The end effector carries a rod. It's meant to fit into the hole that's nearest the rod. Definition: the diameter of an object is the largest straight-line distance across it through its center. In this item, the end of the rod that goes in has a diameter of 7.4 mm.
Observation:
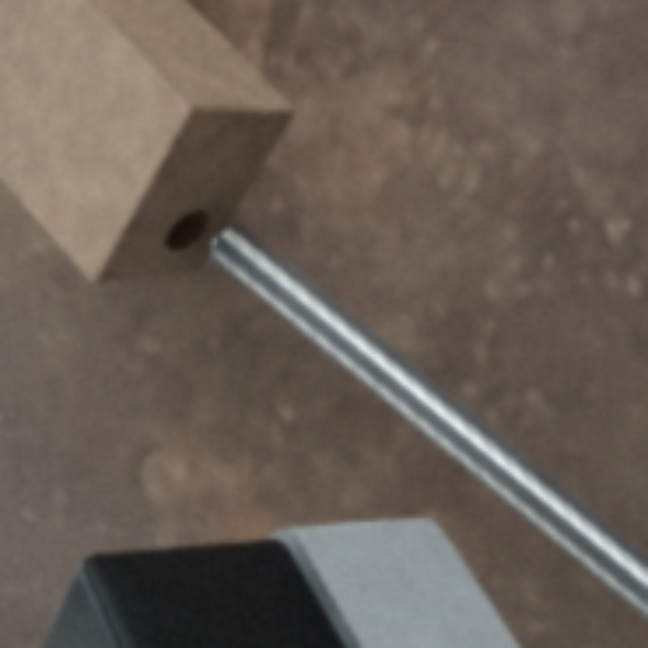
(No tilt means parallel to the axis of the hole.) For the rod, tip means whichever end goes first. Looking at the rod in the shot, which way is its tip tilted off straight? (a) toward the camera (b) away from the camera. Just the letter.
a

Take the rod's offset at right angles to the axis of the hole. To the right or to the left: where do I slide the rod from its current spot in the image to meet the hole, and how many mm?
To the left, 3 mm

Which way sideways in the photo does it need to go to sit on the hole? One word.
left

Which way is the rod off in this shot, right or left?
It's off to the right.

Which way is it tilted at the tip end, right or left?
left

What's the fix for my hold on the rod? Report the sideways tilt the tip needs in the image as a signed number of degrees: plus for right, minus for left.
7°

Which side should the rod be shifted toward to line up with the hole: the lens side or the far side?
the lens side
